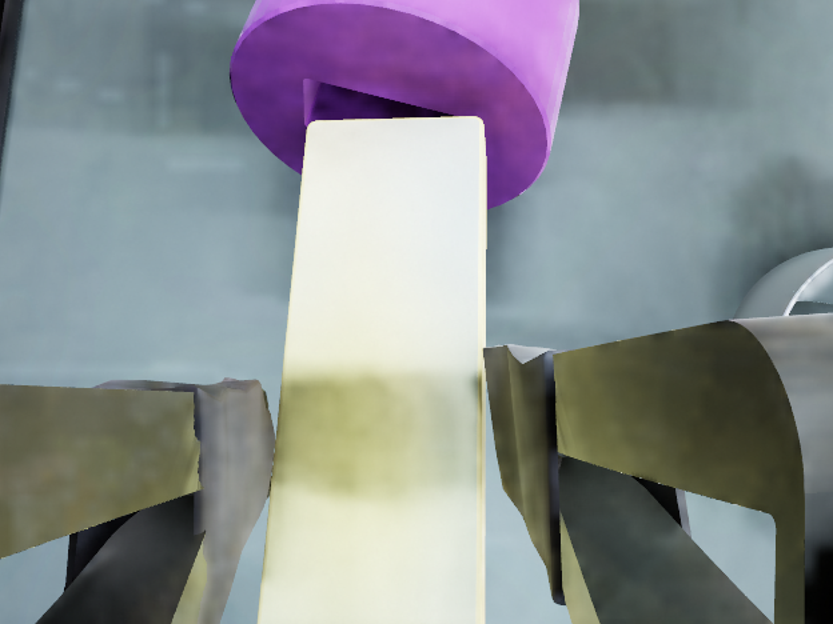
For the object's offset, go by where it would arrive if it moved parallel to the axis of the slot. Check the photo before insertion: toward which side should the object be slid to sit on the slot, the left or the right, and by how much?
The left, 2.4 mm
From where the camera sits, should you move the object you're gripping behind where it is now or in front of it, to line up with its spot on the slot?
Behind
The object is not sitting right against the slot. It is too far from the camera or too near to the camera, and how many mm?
Too near to the camera, by 7.3 mm.
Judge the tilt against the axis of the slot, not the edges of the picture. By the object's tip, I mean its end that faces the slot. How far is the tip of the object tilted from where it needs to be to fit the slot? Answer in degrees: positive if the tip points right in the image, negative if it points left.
-12.4°
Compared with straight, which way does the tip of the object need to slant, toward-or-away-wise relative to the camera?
Away from the camera
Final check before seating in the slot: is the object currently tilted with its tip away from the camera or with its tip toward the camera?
It is tilted with its tip 2.2° toward the camera.
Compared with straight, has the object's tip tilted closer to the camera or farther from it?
Closer to the camera.
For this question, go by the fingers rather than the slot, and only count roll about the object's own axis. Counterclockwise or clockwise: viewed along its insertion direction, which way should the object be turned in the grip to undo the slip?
It should be turned clockwise in the grip.
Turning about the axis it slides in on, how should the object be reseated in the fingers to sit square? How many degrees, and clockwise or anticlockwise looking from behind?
5.4 degrees clockwise
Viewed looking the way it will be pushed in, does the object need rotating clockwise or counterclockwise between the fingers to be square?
clockwise
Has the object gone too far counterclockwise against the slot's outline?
Yes
